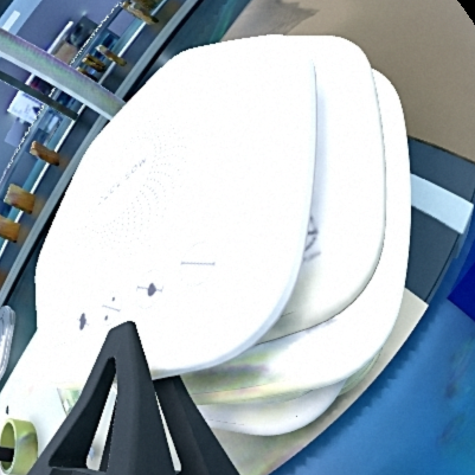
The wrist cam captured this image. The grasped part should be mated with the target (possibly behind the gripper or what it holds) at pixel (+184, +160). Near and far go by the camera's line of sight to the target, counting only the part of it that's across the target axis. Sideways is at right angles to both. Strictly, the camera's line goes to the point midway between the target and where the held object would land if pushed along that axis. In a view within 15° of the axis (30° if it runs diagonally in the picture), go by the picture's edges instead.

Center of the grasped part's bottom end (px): (133, 188)
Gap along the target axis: 15.8 mm
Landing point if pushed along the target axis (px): (151, 199)
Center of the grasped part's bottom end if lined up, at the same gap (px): (166, 147)

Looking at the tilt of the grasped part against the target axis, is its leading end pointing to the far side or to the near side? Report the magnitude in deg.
Near side, 1 degree

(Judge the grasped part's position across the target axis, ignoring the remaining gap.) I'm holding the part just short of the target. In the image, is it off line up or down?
down

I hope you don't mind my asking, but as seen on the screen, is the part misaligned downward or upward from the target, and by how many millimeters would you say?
Downward, 33.8 mm

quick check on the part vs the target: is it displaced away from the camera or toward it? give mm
away from the camera, 6.1 mm
